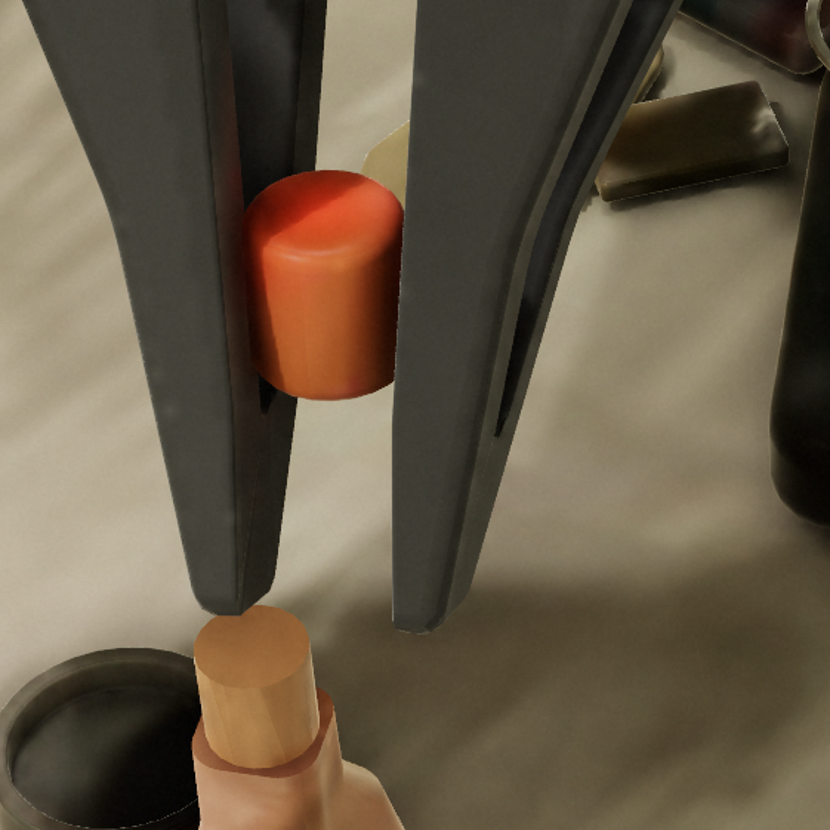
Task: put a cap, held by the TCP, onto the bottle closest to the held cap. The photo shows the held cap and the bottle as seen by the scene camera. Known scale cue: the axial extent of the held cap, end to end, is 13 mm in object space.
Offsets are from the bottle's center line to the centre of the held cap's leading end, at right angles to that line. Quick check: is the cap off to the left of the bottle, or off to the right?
It's off to the right.

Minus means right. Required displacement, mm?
9.2 mm

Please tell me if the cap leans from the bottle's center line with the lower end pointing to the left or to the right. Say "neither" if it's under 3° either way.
neither

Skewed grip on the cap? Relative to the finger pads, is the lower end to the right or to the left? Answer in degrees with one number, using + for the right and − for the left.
+1.4

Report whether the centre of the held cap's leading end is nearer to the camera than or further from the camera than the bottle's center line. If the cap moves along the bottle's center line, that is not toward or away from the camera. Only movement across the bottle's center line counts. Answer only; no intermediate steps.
nearer

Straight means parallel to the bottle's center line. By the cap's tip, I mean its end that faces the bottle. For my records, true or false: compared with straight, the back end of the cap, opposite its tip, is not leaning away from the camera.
False

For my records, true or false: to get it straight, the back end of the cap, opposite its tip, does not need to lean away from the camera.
True

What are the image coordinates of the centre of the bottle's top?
(251, 646)

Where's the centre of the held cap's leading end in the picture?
(334, 355)

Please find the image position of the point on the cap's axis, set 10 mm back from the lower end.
(325, 248)

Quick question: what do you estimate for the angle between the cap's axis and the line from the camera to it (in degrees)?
52.0

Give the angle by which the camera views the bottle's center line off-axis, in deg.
44.4

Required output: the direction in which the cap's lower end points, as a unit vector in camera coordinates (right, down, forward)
[0.04, 0.76, 0.65]

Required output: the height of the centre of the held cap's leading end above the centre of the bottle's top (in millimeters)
32.0

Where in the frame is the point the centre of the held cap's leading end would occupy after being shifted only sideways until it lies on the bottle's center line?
(210, 350)

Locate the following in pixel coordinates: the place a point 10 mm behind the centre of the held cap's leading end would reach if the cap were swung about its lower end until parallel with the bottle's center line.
(323, 254)

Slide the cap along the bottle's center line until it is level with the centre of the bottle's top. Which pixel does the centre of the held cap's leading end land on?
(368, 652)

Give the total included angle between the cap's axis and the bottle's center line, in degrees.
4.2
